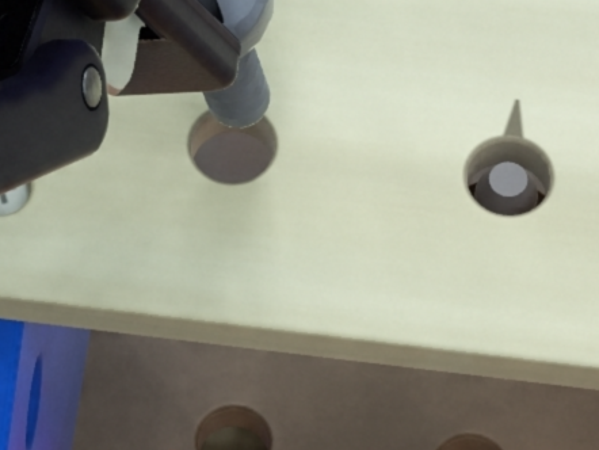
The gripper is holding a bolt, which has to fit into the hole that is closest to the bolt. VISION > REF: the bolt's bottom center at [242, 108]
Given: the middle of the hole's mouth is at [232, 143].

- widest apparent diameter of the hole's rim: 84 px
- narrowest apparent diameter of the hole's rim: 75 px
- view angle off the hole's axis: 26°
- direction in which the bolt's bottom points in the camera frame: [0.15, 0.33, 0.93]
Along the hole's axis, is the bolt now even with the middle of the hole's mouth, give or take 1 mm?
no
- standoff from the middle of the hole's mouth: 7 mm
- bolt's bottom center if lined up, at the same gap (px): [232, 123]
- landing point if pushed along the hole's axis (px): [242, 129]
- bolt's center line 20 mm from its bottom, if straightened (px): [243, 44]
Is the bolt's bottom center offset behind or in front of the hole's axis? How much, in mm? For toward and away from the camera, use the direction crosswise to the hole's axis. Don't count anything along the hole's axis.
behind, 2 mm
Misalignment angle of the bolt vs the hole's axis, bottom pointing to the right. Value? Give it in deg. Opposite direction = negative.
7
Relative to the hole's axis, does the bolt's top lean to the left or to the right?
left
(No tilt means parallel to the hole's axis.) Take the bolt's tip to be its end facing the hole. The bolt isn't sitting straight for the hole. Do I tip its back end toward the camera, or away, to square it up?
Away
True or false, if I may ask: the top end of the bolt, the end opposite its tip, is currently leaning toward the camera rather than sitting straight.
True
